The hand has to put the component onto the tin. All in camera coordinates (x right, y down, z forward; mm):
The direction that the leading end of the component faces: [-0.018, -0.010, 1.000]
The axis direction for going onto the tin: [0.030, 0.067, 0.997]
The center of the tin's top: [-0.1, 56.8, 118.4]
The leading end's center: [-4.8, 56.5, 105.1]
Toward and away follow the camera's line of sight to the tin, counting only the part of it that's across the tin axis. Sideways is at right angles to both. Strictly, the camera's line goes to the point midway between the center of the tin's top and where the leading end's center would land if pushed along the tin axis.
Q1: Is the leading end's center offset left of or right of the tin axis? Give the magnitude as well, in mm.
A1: left, 4.2 mm
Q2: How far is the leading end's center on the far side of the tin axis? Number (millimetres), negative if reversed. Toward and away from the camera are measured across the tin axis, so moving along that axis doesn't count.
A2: 1.1
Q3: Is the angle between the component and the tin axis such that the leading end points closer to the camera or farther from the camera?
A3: closer
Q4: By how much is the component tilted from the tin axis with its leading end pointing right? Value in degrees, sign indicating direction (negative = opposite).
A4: -3
